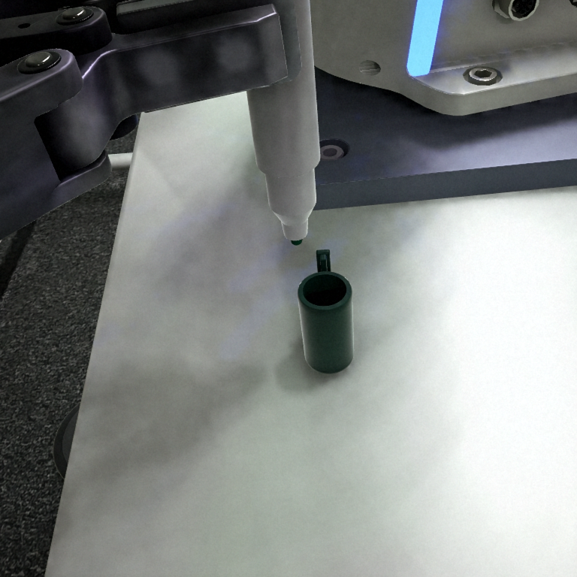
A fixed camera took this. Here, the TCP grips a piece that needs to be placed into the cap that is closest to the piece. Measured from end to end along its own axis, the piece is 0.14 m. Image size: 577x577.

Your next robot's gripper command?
Move the piece 7 mm right and 5 mm closer to the camera. Then push it straight in.
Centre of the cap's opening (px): (324, 290)
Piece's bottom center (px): (296, 243)
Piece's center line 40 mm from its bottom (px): (284, 127)
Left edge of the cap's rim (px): (302, 292)
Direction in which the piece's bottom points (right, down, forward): [0.09, 0.71, 0.69]
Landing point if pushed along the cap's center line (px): (301, 282)
